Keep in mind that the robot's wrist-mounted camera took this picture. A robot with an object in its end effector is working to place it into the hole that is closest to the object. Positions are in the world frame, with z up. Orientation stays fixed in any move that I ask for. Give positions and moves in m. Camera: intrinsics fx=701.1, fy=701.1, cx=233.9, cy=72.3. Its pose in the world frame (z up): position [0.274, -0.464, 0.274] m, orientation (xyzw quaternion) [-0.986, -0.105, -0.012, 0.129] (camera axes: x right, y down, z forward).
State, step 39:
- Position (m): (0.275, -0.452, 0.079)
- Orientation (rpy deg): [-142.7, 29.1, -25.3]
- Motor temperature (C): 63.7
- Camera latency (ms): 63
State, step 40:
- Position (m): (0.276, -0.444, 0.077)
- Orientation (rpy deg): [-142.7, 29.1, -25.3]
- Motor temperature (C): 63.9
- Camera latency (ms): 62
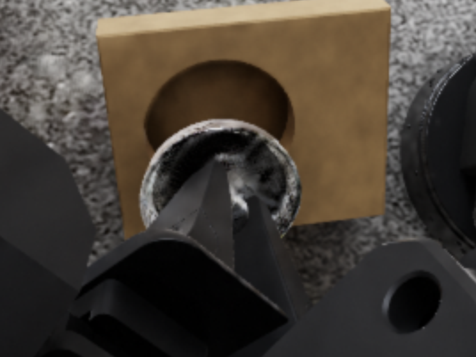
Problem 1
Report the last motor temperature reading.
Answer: 63.9 C
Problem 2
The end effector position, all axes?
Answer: (0.276, -0.444, 0.077)
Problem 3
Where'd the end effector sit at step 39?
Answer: (0.275, -0.452, 0.079)
